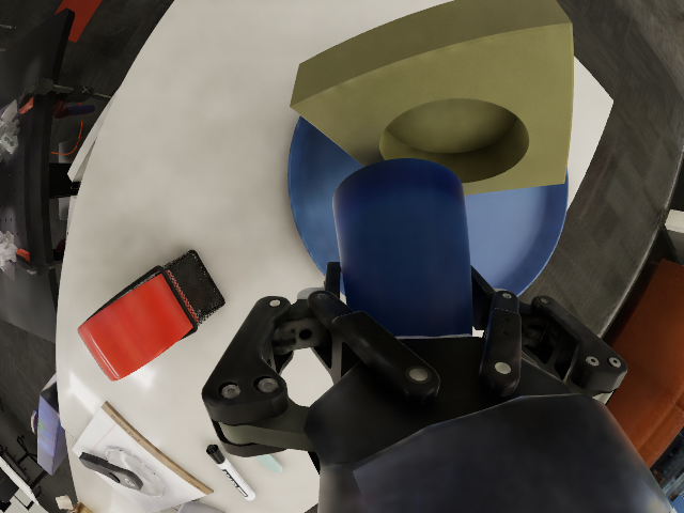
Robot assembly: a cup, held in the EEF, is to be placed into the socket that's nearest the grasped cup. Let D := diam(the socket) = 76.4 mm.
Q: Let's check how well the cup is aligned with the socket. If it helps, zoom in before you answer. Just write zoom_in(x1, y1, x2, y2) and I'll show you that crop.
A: zoom_in(250, 0, 630, 380)
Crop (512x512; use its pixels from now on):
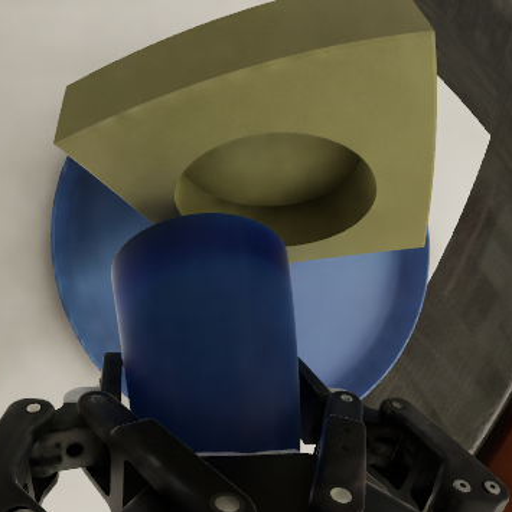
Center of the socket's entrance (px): [276, 201]
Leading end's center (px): [200, 271]
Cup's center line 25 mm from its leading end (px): [207, 324]
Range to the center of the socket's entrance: 15.6 cm
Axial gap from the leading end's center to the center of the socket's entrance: 15.9 mm
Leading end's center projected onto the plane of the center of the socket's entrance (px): [200, 238]

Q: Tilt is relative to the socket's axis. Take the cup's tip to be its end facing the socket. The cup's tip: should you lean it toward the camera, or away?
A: toward

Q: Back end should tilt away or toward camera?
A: away

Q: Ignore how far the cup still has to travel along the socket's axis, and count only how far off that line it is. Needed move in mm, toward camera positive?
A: 28.5 mm

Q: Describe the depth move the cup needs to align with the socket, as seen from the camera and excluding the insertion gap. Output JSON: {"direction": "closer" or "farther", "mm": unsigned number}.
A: {"direction": "closer", "mm": 28.5}

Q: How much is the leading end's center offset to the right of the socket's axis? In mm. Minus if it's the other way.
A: -31.7

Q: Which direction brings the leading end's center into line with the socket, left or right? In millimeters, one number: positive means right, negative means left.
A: 31.7

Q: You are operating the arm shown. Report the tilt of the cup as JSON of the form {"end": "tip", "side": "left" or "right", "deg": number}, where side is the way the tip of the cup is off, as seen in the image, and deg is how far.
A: {"end": "tip", "side": "left", "deg": 8}
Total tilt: 12°
